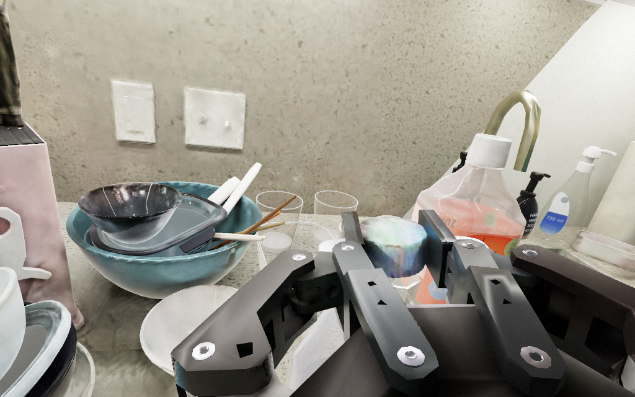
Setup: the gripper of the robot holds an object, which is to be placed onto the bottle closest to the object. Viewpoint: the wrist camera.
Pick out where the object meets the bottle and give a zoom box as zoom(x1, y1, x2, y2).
zoom(350, 210, 460, 320)
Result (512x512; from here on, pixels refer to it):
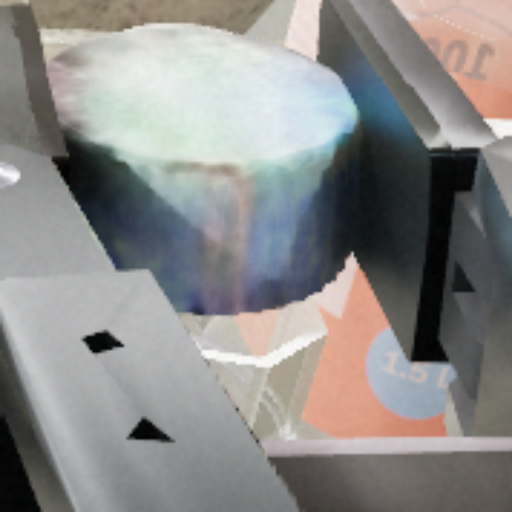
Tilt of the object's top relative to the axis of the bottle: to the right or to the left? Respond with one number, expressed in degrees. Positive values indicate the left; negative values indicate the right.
10
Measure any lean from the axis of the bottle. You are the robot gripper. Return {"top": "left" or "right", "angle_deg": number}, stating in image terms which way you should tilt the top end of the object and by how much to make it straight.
{"top": "right", "angle_deg": 10}
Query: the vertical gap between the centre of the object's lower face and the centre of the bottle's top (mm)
5
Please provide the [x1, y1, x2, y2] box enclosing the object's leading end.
[26, 151, 350, 318]
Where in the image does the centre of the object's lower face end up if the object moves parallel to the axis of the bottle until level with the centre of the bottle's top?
[173, 269]
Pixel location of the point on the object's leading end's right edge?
[352, 252]
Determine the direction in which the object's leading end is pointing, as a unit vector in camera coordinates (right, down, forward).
[0.02, 0.94, 0.35]
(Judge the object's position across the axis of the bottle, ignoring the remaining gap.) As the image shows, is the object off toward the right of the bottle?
No
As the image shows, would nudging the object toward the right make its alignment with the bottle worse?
No
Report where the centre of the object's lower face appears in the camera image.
[185, 226]
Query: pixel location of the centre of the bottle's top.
[193, 282]
